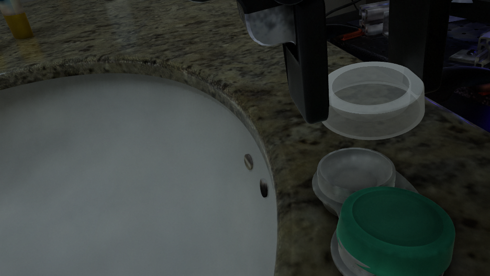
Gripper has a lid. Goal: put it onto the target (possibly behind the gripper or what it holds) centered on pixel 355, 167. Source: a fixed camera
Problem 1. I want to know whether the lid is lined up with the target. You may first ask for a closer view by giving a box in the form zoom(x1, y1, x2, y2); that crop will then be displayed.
zoom(270, 60, 460, 250)
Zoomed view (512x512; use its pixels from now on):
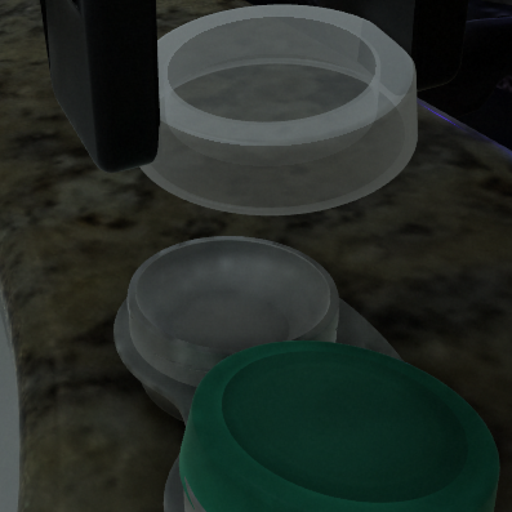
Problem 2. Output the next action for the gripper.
Tilt the lid's rear end 7° further from the camera, pivoting on its lower end. Move the lid 0.004 m to the left and 0.003 m further from the camera. Then guide it straight on.
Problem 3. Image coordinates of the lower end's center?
(267, 131)
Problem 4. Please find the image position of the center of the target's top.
(230, 289)
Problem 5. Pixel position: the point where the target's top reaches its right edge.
(340, 293)
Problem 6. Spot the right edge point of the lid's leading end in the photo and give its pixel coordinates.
(416, 128)
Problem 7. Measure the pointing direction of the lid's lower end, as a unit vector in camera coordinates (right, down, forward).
[0.19, 0.78, 0.60]
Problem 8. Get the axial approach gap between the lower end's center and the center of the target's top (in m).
0.026 m
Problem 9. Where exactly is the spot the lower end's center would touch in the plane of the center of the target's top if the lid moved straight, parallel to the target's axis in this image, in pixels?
(263, 306)
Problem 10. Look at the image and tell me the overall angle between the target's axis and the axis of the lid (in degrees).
7°
